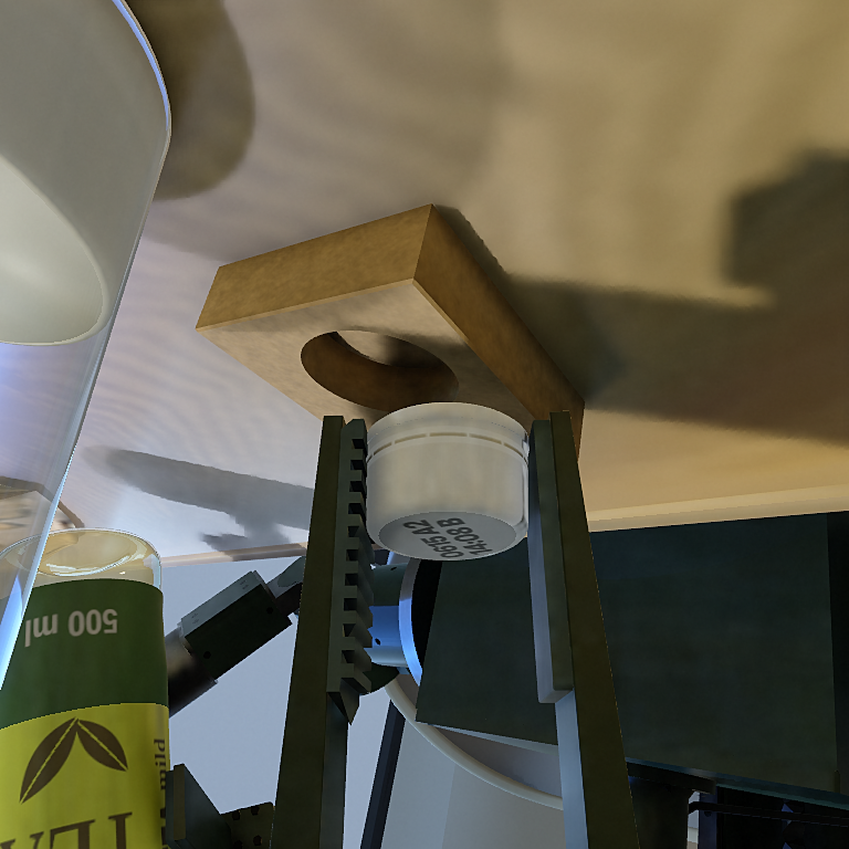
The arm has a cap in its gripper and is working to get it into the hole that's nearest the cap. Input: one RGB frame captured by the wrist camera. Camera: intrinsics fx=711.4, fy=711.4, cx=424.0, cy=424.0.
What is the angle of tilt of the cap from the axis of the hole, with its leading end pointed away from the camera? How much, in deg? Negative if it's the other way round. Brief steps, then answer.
If it were straight, the cap would be seen about 67° from end-on
It's seen about 62° from end-on
Its rear end leans 67 - 62 = 5° towards the camera, so its leading end points away from the camera
=> 5
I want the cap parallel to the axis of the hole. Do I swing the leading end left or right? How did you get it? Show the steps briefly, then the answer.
Leading end at [446, 441]
10 mm back along its center line: [446, 488]
If it were straight, that would be at [436, 489]
The difference has a component of 9.2 px right
At about 5.31 px/mm, that's 9.2 / 5.31 = 1.7 mm
Its rear end leans asin(1.7 / 10) = 10° that way, so its leading end points left
=> right
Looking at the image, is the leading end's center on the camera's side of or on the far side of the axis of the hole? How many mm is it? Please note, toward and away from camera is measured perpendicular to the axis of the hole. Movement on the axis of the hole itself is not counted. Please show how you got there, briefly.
Leading end at [446, 441], hole at [379, 375]
Gap along the axis ≈ 11.9 mm
Pushed straight in, it lands at [456, 388]
Its miss has a component of 4.9 px towards the camera
Scale that way ≈ 2.28 px/mm
Offset = 4.9 / 2.28 = 2.1 mm
=> camera's side, 2.1 mm
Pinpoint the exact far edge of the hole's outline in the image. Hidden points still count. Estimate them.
[375, 409]
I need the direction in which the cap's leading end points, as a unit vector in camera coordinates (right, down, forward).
[0.01, -0.87, 0.49]
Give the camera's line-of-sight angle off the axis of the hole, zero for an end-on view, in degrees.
63°
